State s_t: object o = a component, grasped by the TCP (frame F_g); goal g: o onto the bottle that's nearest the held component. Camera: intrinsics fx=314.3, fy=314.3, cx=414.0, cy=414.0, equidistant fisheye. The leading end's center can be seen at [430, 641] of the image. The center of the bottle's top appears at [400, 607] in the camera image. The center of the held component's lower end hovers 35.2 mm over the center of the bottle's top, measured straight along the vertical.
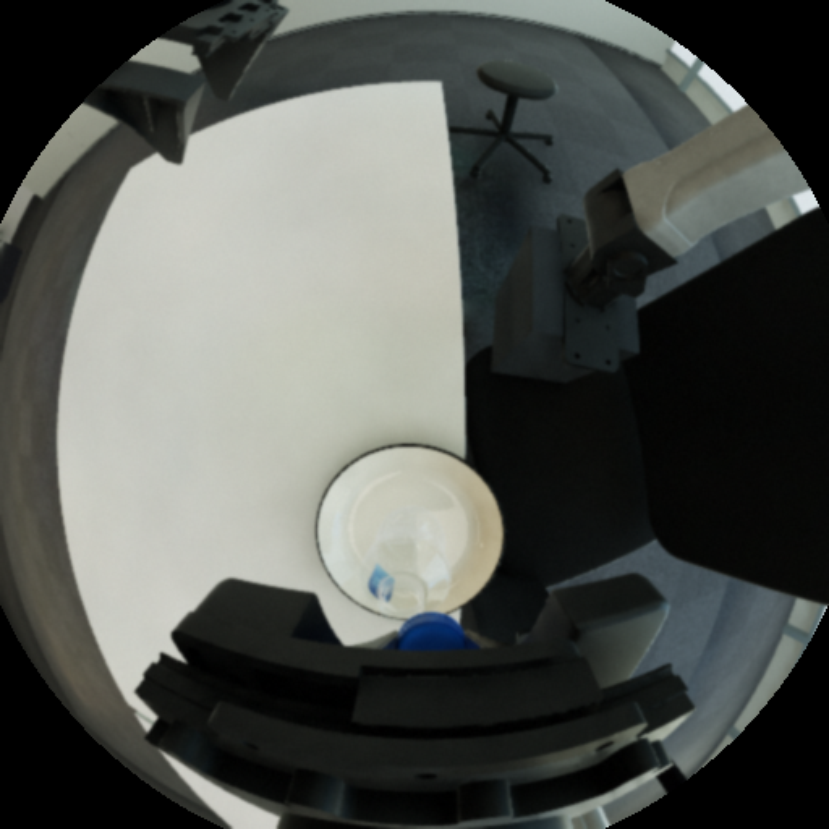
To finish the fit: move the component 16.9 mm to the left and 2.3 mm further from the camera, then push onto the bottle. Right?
Not yet. Tilt the component's tail end 15° further from the camera, pivoting on its leading end. Then make that move, and push it straight on.
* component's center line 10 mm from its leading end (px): [431, 649]
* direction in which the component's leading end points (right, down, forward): [0.04, 0.33, 0.94]
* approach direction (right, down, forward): [0.04, 0.06, 1.00]
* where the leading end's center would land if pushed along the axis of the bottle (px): [430, 605]
